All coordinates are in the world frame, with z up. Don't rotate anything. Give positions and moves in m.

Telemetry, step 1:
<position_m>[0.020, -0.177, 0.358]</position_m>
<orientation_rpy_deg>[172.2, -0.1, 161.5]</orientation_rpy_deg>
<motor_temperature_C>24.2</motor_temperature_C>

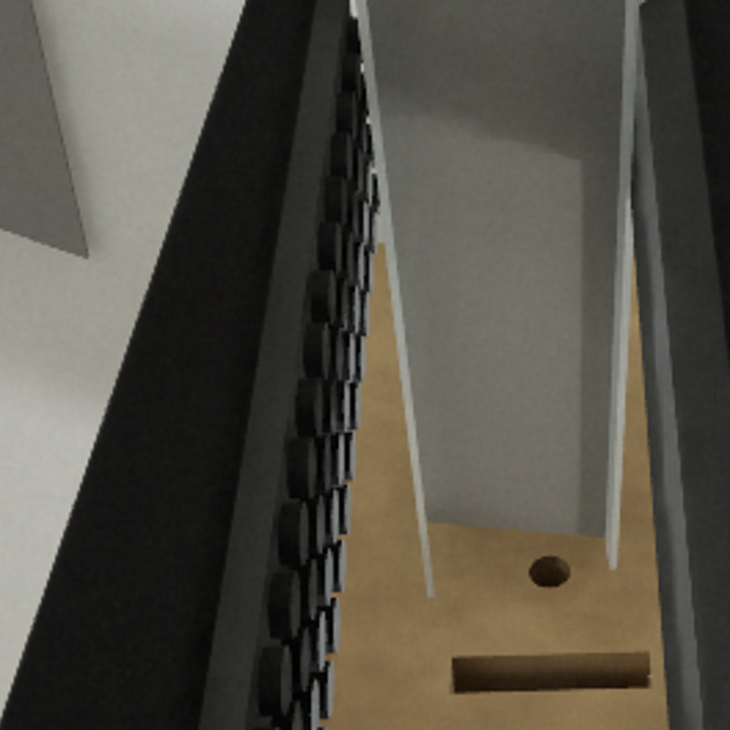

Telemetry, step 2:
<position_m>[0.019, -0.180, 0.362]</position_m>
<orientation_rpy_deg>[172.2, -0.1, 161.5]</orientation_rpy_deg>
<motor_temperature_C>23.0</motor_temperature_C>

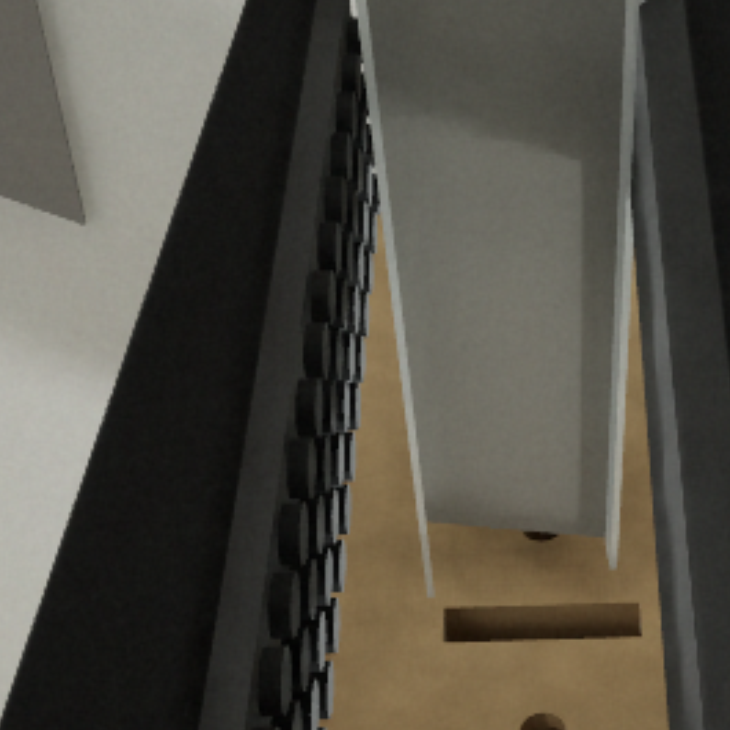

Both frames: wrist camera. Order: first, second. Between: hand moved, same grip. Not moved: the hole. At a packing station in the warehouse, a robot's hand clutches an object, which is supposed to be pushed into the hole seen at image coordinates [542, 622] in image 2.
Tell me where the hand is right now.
[0.019, -0.180, 0.362]
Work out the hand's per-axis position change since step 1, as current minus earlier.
[-0.001, -0.003, 0.004]
